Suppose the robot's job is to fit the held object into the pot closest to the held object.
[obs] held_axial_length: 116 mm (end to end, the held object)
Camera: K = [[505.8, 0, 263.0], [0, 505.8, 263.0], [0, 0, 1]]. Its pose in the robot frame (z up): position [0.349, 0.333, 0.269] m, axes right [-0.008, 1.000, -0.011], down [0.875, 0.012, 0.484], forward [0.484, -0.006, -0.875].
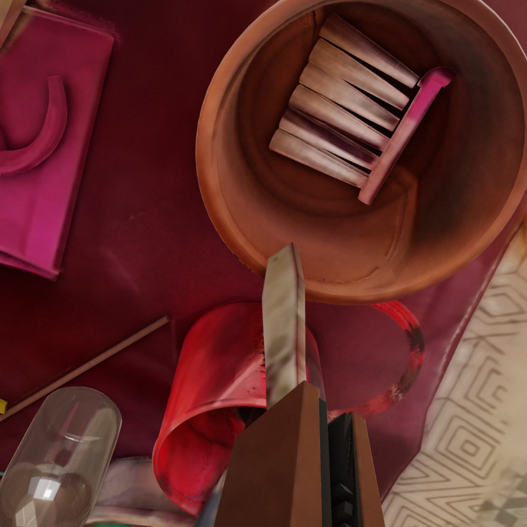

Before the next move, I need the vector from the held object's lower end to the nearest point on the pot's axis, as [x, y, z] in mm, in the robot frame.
[-35.6, 29.7, 0.0]
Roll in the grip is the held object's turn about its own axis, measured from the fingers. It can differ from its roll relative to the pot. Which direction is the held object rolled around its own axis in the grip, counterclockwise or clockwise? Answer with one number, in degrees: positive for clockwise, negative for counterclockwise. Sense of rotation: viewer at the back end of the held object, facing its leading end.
12
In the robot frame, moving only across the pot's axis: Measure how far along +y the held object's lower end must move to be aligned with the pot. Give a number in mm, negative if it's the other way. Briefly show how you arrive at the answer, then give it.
Move right ≈ 38.2 mm, along [-0.27, 0.96, 0.00]
Move to the far side ≈ -26.2 mm, along [0.96, 0.27, 0.00]
y: 38.2 × 0.96 + -26.2 × 0.27 = 29.6 mm
Final answer: 29.6
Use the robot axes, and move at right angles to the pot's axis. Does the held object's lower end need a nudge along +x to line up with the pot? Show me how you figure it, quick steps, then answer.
Move right ≈ 38.2 mm, along [-0.27, 0.96, 0.00]
Move to the far side ≈ -26.2 mm, along [0.96, 0.27, 0.00]
x: 38.2 × -0.27 + -26.2 × 0.96 = -35.5 mm
Final answer: No
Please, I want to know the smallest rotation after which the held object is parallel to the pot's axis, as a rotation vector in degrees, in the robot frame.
[0, -1, 0]
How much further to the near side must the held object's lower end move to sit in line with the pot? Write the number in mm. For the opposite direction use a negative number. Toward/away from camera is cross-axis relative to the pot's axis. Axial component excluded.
26.2
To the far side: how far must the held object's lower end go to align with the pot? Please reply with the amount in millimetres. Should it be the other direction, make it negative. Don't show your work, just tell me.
-26.2
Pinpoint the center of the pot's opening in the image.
(364, 165)
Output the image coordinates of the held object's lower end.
(282, 253)
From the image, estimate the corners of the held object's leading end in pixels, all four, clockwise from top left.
(267, 258), (292, 241), (298, 247), (273, 264)
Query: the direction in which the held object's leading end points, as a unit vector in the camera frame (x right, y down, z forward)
[0.02, -0.49, 0.87]
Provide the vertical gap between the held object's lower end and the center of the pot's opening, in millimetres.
3.8
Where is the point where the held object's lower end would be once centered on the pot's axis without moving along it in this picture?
(366, 168)
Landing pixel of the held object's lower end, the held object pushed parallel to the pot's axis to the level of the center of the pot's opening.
(282, 248)
